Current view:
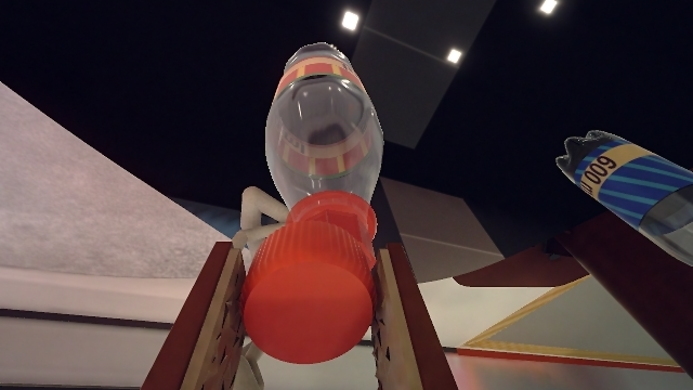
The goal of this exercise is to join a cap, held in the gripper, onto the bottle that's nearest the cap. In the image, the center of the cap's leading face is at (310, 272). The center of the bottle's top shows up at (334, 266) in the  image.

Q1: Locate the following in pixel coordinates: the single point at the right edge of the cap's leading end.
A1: (367, 268)
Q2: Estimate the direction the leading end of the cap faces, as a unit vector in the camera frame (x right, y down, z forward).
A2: [-0.11, -0.33, 0.94]
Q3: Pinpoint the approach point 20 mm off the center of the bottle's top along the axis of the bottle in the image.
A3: (340, 332)
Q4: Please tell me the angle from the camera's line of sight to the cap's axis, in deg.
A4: 35°
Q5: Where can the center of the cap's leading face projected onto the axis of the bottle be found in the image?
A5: (336, 285)
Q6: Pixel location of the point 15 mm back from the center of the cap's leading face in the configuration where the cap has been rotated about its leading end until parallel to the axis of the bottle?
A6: (310, 326)
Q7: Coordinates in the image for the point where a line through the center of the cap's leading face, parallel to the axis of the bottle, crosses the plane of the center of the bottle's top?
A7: (310, 253)
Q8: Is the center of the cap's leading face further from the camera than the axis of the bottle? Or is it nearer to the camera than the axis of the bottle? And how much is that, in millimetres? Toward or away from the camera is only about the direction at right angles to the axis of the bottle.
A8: nearer, 6.7 mm
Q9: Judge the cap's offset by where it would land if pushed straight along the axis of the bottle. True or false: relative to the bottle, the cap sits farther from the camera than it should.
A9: False
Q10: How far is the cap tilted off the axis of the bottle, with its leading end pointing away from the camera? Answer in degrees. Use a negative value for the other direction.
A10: 17
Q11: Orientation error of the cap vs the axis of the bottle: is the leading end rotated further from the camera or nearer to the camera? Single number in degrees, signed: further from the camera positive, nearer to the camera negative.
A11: 17
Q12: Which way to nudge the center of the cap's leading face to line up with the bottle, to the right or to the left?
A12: right
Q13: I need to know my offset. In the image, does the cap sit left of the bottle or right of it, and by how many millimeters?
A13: Left of it, 6.9 mm
